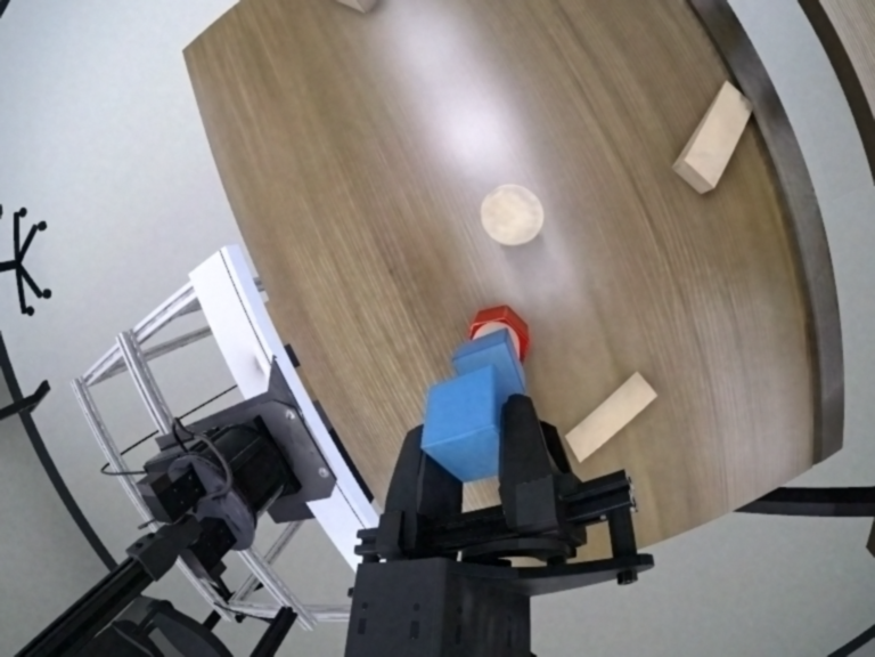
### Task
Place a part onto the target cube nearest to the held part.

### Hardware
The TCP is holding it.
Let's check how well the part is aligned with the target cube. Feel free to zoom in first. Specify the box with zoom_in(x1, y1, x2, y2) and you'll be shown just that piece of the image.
zoom_in(390, 290, 620, 520)
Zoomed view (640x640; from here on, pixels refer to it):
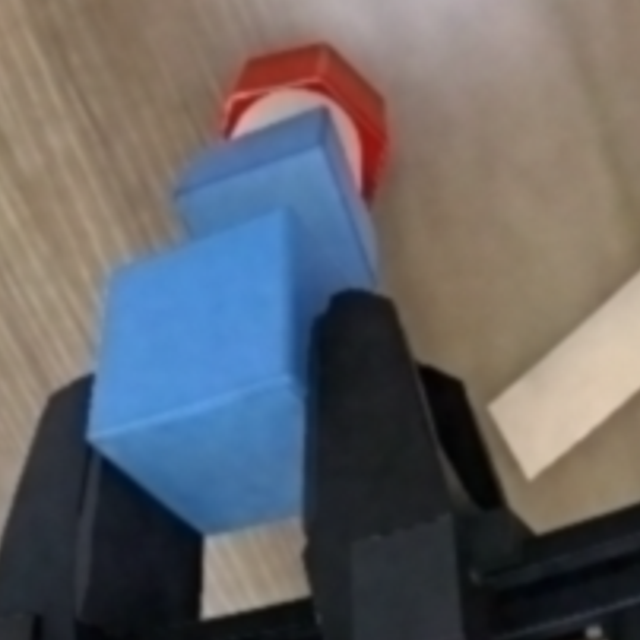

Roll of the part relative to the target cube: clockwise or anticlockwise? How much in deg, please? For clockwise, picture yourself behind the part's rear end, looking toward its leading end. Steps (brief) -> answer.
Across its leading end, its midline runs from [161, 328] to [342, 265]
Matched to the target cube, that would run from [155, 322] to [346, 273]
So it's rolled about 7° anticlockwise
Final answer: anticlockwise, 7°

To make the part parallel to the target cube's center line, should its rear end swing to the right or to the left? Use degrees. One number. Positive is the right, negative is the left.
-9

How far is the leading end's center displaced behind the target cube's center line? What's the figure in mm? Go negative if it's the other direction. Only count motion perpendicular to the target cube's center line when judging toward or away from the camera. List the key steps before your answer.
Leading end at [248, 298], target cube at [275, 243]
Gap along the axis ≈ 33.4 mm
Pushed straight on, it lands at [266, 220]
Its miss has a component of 21.0 px toward the viewer
Scale that way ≈ 5.43 px/mm
Offset = 21.0 / 5.43 = 3.9 mm
Final answer: -3.9

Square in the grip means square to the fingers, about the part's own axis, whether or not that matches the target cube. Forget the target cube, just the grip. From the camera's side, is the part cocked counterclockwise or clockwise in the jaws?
clockwise

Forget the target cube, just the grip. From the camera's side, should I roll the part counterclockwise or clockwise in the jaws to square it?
counterclockwise

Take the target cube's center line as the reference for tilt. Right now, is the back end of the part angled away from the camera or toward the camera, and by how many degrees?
Away from the camera, 25 degrees

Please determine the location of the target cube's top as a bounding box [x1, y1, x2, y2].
[169, 140, 380, 338]

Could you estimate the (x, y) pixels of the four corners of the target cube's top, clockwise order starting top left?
[169, 194], [323, 140], [380, 291], [230, 338]

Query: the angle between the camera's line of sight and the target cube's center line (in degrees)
21°

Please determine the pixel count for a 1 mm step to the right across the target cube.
5.8

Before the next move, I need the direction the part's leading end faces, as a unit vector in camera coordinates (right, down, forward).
[0.08, -0.65, 0.76]
